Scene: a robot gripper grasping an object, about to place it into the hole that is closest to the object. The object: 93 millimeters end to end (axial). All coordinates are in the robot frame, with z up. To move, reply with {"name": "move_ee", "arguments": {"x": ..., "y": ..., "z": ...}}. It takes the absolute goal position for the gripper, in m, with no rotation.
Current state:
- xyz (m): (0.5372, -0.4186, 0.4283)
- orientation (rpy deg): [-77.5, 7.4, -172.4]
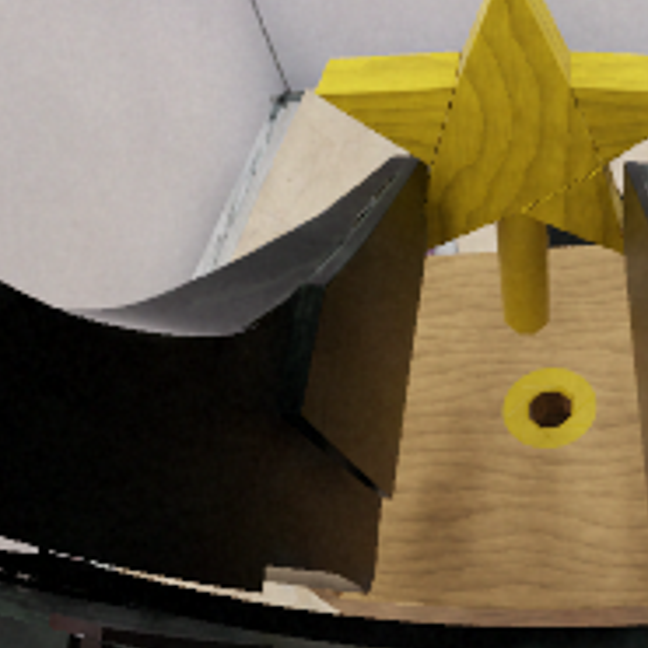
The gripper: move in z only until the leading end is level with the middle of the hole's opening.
{"name": "move_ee", "arguments": {"x": 0.5372, "y": -0.4186, "z": 0.3946}}
